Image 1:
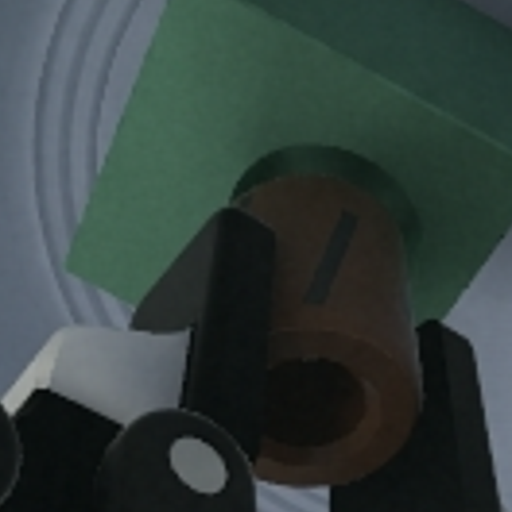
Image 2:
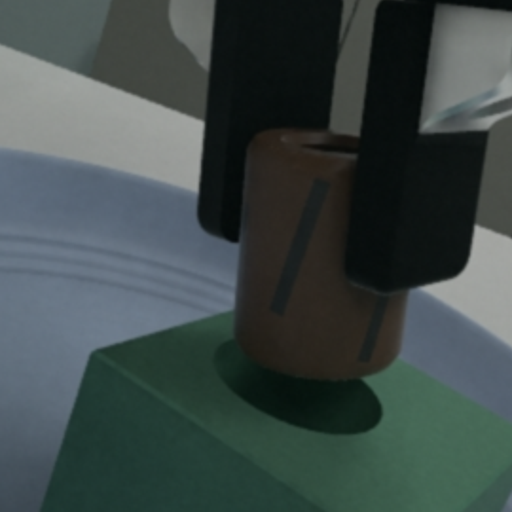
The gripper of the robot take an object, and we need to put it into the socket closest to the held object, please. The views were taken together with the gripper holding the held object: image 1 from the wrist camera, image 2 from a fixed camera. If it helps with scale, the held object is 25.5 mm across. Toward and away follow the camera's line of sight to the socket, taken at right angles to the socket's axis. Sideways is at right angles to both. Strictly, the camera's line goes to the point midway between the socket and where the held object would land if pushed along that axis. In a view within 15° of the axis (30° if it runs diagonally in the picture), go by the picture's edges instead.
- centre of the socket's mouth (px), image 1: (323, 233)
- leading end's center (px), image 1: (307, 250)
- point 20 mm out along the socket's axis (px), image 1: (284, 316)
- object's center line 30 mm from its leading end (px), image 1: (306, 404)
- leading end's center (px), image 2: (315, 348)
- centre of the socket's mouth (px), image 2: (298, 382)
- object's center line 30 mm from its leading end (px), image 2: (336, 153)
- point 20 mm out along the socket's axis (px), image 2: (343, 268)
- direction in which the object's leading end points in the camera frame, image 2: [-0.10, 0.96, 0.25]
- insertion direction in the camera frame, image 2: [-0.34, 0.90, 0.28]
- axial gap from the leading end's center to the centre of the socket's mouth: 7.0 mm
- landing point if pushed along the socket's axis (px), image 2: (300, 387)
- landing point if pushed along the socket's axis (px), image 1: (320, 223)
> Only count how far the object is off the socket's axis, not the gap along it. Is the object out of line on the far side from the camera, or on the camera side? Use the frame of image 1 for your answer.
On the camera side, 1.2 mm.
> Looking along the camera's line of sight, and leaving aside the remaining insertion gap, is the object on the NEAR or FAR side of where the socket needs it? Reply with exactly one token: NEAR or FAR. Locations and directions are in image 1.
NEAR
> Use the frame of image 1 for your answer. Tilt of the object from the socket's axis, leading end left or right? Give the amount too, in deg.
left, 14 deg
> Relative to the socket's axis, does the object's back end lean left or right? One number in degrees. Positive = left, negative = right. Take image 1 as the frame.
-14
